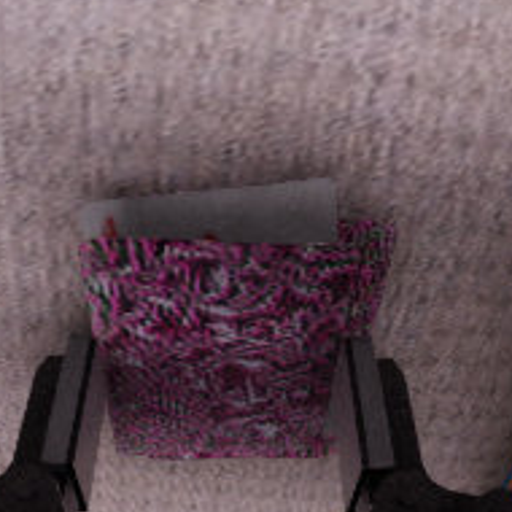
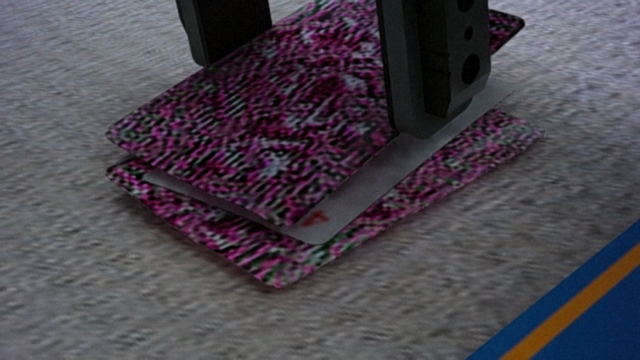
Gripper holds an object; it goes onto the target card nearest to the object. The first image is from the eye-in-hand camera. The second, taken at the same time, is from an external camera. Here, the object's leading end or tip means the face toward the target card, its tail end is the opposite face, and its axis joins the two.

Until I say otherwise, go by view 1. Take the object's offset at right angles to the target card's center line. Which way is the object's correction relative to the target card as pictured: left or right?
Right
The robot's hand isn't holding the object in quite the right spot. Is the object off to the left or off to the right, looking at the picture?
It's off to the left.
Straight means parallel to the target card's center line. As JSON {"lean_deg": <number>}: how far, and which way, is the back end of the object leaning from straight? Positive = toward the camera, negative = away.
{"lean_deg": -10.4}
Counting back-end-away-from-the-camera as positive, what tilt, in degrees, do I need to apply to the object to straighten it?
-10.4 degrees
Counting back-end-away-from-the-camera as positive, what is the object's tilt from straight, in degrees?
10.4 degrees
